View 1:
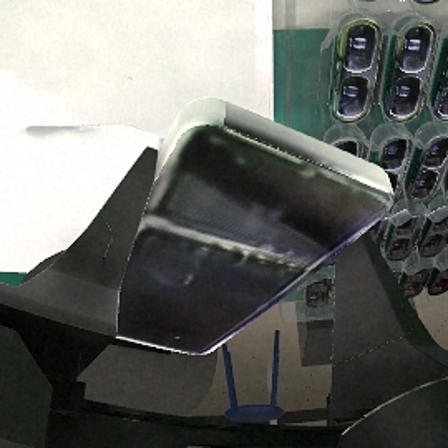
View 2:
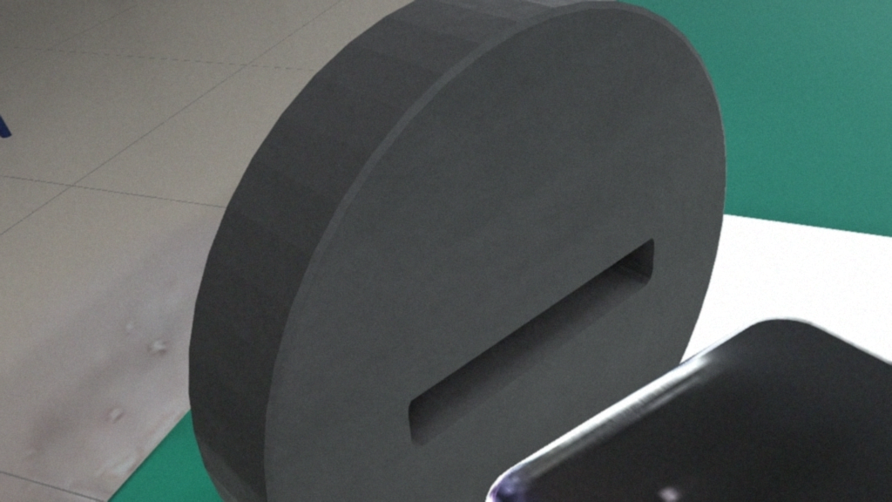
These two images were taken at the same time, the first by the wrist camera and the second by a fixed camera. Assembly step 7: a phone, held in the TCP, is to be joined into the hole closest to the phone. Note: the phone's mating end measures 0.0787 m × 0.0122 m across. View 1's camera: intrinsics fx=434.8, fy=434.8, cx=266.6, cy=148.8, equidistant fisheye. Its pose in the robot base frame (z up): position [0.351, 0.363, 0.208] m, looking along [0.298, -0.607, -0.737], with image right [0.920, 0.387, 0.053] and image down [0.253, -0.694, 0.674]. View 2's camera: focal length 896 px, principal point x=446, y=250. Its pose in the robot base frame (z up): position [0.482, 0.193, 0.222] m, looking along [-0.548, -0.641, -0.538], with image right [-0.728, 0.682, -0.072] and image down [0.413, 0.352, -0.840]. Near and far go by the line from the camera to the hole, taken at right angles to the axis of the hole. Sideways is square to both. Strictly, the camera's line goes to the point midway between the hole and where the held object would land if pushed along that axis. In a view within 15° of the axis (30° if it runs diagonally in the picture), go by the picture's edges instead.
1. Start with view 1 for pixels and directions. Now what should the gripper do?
Swing the phone's tail end 7 deg left, pivoting on its leading end. Move the phone 17.6 mm left and 7.1 mm away from the camera. Then slide it straight in.
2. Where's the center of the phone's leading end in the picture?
x=143, y=335
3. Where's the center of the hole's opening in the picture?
x=112, y=335
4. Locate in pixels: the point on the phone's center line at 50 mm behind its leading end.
x=172, y=303
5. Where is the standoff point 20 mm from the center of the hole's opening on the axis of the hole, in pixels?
x=115, y=324
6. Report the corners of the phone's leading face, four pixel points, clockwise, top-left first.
x=87, y=311, x=197, y=338, x=197, y=355, x=84, y=330
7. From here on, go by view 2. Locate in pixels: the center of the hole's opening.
x=545, y=334
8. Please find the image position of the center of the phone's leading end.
x=633, y=410
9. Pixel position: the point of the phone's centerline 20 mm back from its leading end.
x=723, y=473
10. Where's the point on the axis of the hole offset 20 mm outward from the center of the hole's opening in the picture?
x=618, y=374
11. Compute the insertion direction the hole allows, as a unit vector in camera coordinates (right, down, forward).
[-0.68, -0.35, 0.64]
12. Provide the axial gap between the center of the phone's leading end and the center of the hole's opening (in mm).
35.4 mm
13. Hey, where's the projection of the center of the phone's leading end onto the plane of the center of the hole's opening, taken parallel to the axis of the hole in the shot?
x=492, y=330
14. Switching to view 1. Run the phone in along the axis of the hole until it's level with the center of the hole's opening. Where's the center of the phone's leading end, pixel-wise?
x=134, y=354
